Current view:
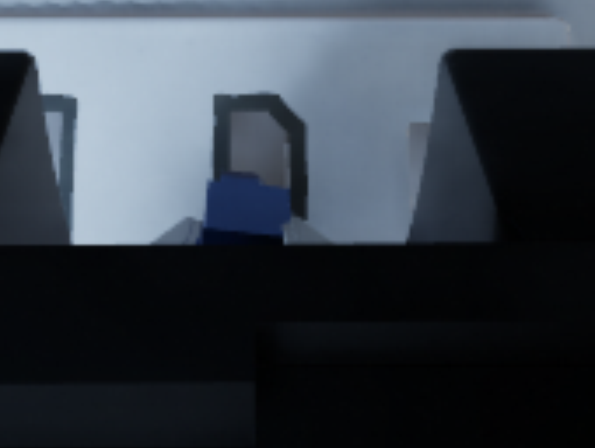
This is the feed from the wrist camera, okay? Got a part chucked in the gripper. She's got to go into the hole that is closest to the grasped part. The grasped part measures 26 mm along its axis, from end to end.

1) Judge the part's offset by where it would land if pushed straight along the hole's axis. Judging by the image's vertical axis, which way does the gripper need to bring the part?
Up

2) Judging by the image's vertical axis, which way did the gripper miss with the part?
Down

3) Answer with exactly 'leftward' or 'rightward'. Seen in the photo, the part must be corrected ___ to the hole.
rightward
